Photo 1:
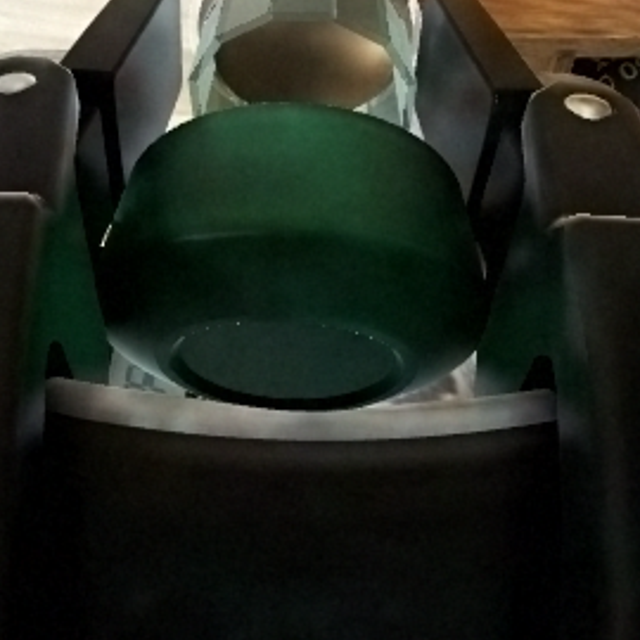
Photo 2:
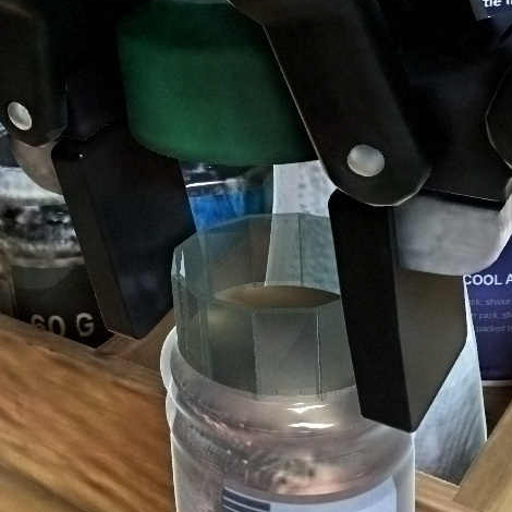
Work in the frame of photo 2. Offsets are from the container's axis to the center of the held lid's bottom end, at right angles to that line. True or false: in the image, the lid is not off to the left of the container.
False
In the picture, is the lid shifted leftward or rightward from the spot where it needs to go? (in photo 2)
It's shifted leftward.
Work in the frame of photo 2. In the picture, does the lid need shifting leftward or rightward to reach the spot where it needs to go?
It needs shifting rightward.
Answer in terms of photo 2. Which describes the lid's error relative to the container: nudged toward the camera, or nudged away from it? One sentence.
It's nudged toward the camera.
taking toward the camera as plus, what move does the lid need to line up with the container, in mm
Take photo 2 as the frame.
-2.4 mm
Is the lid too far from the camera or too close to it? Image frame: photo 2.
Too close to the camera, by 2.4 mm.
